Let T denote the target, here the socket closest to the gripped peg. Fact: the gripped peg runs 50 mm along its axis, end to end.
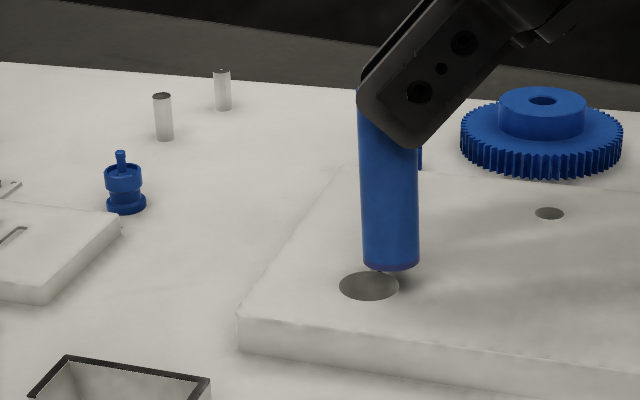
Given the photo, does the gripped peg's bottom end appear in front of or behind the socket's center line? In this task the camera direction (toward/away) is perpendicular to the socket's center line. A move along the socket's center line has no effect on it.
behind
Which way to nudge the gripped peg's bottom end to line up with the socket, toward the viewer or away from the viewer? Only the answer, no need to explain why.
toward
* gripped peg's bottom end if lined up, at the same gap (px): (368,265)
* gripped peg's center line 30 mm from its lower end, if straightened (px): (391,163)
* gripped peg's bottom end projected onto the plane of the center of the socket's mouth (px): (391,281)
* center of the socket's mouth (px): (368,285)
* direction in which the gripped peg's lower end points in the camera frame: [0.05, 0.94, 0.33]
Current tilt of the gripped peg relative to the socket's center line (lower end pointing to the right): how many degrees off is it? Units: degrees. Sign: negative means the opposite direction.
+1.7
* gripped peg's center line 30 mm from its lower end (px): (388,159)
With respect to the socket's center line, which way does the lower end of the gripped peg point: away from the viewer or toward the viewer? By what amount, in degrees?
toward, 5.9°
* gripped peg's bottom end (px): (391,261)
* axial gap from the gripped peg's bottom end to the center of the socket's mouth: 6.5 mm
